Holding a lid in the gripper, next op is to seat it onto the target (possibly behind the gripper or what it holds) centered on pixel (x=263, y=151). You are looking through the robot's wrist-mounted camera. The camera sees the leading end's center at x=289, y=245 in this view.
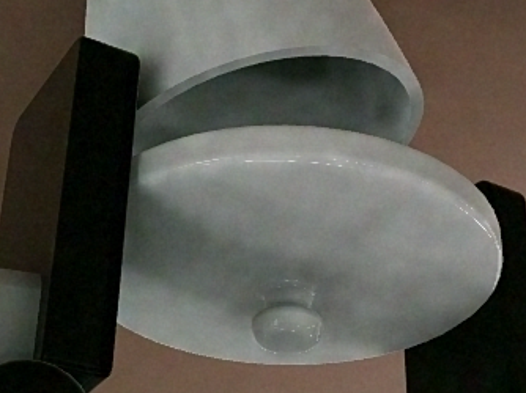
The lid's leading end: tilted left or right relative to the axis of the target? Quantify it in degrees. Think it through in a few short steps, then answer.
Leading end at x=289, y=245
10 mm back along its center line: x=287, y=319
If it were straight, that would be at x=313, y=318
The difference has a component of 24.7 px left
At about 8.57 px/mm, that's 24.7 / 8.57 = 2.9 mm
Its back end leans asin(2.9 / 10) = 17° that way, so its leading end points right
=> Right, 17°
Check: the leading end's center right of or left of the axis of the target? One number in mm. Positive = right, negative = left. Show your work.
Leading end at x=289, y=245, target at x=263, y=151
Gap along the axis ≈ 13.8 mm
Pushed straight on, it lands at x=259, y=151
Its miss has a component of 4.3 px left
Scale that way ≈ 7.92 px/mm
Offset = 4.3 / 7.92 = 0.5 mm
=> -0.5
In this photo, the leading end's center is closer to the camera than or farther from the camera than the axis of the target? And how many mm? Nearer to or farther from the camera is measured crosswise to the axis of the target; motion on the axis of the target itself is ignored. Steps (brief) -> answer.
Leading end at x=289, y=245, target at x=263, y=151
Gap along the axis ≈ 13.8 mm
Pushed straight on, it lands at x=259, y=151
Its miss has a component of 1.4 px closer to the camera
Scale that way ≈ 3.9 px/mm
Offset = 1.4 / 3.9 = 0.4 mm
=> Closer, 0.4 mm
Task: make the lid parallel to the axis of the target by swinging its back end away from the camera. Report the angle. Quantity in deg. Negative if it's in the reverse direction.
7
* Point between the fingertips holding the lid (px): x=285, y=149
